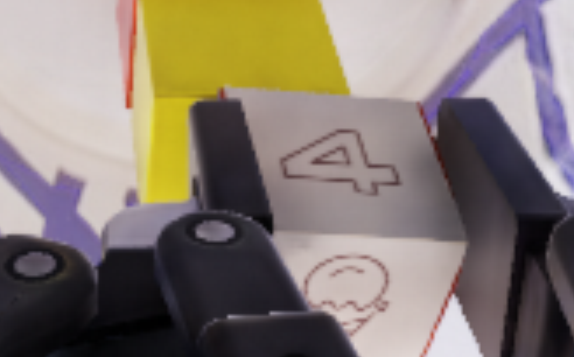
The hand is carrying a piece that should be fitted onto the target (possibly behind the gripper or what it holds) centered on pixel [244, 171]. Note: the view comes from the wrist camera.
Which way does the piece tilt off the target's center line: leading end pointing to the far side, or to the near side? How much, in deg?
1 degree to the far side
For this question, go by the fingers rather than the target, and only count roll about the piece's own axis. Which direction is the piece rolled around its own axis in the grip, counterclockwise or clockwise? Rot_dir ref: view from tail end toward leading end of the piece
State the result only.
Clockwise
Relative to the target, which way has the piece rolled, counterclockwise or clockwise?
Clockwise
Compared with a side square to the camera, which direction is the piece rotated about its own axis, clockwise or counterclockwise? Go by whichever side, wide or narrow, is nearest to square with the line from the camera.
Clockwise
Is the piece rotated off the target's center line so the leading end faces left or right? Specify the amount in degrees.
0 degrees
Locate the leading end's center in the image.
(298, 165)
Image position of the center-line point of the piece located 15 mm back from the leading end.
(316, 236)
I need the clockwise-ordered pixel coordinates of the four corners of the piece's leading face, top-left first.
(217, 84), (419, 99), (371, 237), (186, 227)
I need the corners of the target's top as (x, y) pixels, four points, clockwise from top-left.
(152, 97), (354, 94), (326, 237), (143, 241)
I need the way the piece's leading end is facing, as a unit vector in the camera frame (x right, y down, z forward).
[-0.04, -0.63, 0.78]
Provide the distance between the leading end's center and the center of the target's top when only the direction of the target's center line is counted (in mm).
1.9
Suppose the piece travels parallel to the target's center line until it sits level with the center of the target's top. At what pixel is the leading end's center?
(296, 156)
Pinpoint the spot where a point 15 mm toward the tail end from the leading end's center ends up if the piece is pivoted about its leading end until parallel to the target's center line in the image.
(317, 237)
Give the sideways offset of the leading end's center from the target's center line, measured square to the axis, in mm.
8.1
